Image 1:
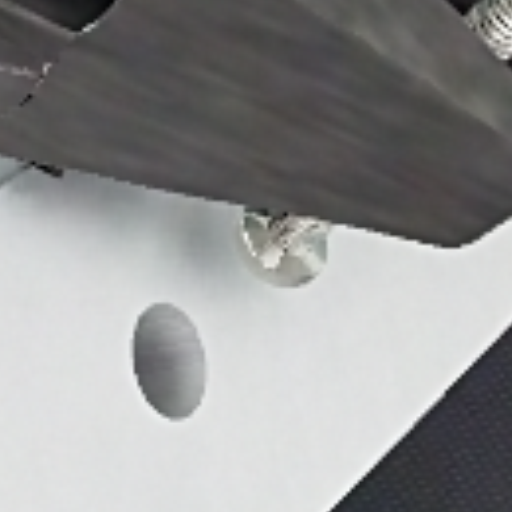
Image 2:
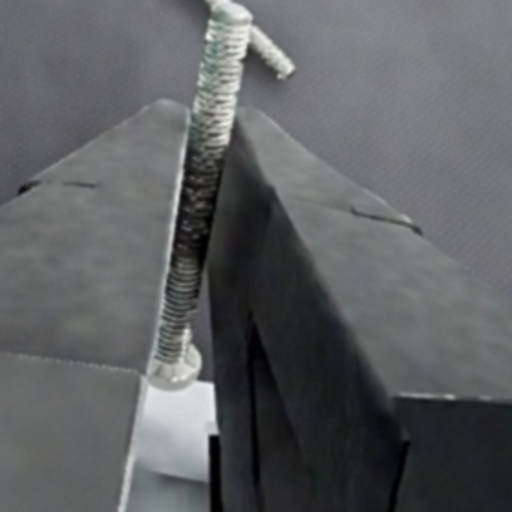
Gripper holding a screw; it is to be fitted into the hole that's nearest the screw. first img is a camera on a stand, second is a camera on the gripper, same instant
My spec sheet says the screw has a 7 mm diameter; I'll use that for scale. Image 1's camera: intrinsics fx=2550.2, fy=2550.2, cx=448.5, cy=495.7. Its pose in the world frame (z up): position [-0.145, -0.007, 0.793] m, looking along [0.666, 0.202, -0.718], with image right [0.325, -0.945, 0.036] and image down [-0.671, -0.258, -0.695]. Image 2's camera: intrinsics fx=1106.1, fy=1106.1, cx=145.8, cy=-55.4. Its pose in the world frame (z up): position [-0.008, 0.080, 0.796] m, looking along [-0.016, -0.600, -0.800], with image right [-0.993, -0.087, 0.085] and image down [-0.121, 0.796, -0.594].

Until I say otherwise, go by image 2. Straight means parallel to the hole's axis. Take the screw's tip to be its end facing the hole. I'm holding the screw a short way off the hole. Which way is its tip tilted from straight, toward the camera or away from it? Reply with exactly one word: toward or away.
away

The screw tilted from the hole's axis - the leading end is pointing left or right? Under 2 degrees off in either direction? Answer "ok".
Left

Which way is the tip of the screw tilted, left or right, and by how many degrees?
Left, 4 degrees

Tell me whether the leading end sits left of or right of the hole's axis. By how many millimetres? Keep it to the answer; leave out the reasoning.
Left, 8.6 mm

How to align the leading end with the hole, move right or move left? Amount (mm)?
Right, 8.6 mm

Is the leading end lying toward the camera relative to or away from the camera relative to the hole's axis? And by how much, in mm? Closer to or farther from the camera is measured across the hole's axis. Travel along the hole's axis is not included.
Toward, 2.5 mm

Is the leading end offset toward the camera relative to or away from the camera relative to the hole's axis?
Toward
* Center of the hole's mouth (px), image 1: (170, 361)
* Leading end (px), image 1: (267, 254)
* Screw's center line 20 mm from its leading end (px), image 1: (419, 104)
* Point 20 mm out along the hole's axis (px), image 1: (408, 315)
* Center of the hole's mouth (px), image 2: (240, 432)
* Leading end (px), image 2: (164, 376)
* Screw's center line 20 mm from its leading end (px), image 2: (194, 215)
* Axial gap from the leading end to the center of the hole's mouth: 5.3 mm
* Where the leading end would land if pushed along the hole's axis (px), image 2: (158, 427)
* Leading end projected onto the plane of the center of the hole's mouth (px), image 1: (208, 266)
